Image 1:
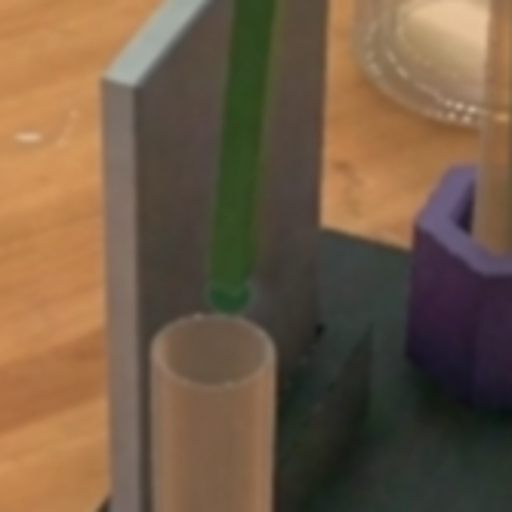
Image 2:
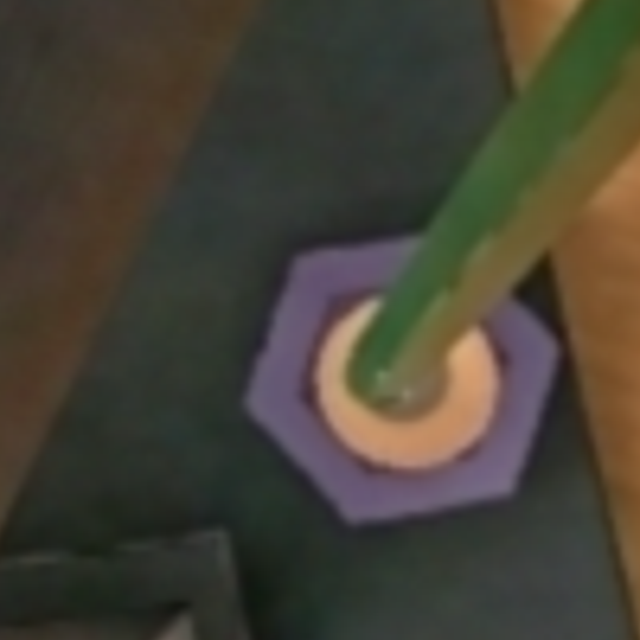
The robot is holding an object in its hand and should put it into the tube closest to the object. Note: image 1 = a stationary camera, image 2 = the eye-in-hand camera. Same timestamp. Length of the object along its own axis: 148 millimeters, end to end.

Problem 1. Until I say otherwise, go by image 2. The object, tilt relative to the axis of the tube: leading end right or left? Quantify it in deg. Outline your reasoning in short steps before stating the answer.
Leading end at [372, 381]
50 mm back along its center line: [485, 238]
If it were straight, that would be at [367, 388]
The difference has a component of 113.3 px right
At about 20.22 px/mm, that's 113.3 / 20.22 = 5.6 mm
Its rear end leans asin(5.6 / 50) = 6° that way, so its leading end points left
Answer: left, 6°
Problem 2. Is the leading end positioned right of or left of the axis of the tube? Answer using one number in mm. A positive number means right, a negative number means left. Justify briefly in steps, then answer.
Leading end at [372, 381], tube at [407, 381]
Gap along the axis ≈ 3.7 mm
Pushed straight in, it lands at [372, 380]
Its miss has a component of 35.3 px left
Scale that way ≈ 14.16 px/mm
Offset = 35.3 / 14.16 = 2.5 mm
Answer: -2.5
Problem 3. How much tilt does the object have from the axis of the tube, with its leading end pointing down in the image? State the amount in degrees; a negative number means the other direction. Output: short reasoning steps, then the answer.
Leading end at [372, 381]
50 mm back along its center line: [485, 238]
If it were straight, that would be at [367, 388]
The difference has a component of 155.8 px up in the image
At about 19.52 px/mm, that's 155.8 / 19.52 = 8.0 mm
Its rear end leans asin(8.0 / 50) = 9° that way, so its leading end points down in the image
Answer: +9
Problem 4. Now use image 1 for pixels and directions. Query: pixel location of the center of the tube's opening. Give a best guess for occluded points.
[213, 350]
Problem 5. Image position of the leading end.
[227, 308]
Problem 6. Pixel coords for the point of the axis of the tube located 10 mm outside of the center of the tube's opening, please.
[213, 270]
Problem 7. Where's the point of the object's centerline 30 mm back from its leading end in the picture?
[250, 94]
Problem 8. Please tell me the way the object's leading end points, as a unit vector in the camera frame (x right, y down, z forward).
[-0.17, 0.57, 0.81]
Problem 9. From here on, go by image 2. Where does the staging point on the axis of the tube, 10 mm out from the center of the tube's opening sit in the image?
[409, 382]
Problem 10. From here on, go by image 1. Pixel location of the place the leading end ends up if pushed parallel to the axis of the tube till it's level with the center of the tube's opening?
[226, 337]
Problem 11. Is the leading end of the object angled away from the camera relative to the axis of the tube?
yes
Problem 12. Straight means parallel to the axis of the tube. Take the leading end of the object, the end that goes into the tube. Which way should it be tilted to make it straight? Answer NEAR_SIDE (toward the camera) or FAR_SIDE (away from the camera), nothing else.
NEAR_SIDE
